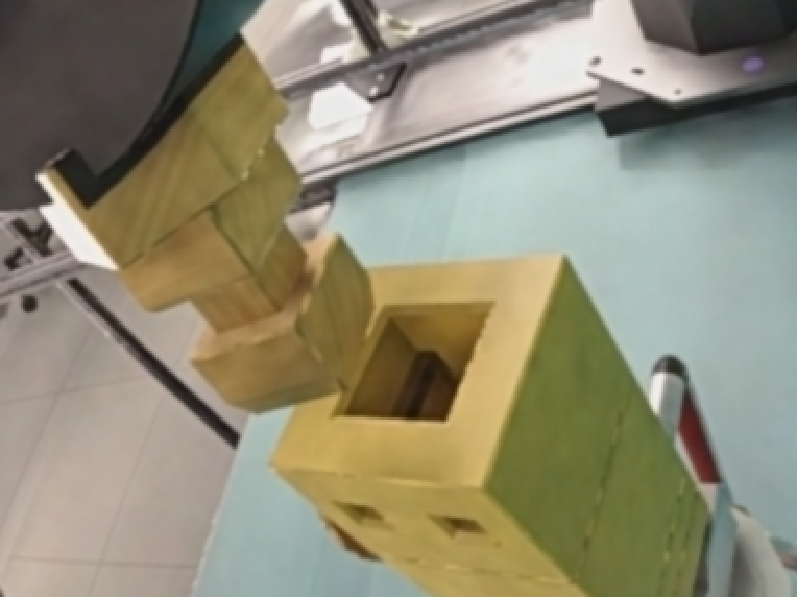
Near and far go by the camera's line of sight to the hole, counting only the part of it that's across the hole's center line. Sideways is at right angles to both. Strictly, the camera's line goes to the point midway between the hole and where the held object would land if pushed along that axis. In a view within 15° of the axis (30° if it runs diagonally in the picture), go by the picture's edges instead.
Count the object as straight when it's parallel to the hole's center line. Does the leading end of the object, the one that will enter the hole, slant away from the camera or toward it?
toward
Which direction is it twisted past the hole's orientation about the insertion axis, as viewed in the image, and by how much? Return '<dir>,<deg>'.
counterclockwise,15
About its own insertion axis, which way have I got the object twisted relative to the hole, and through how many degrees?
Counterclockwise, through 15 degrees.
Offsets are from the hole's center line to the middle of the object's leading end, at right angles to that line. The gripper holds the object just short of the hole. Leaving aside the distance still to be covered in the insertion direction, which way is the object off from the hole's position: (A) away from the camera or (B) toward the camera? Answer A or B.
B
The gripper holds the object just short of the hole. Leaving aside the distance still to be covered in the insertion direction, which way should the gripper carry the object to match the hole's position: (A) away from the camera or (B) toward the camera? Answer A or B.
A
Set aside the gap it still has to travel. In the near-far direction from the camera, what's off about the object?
It's too near the camera.
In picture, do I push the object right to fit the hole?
Yes
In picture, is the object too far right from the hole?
No
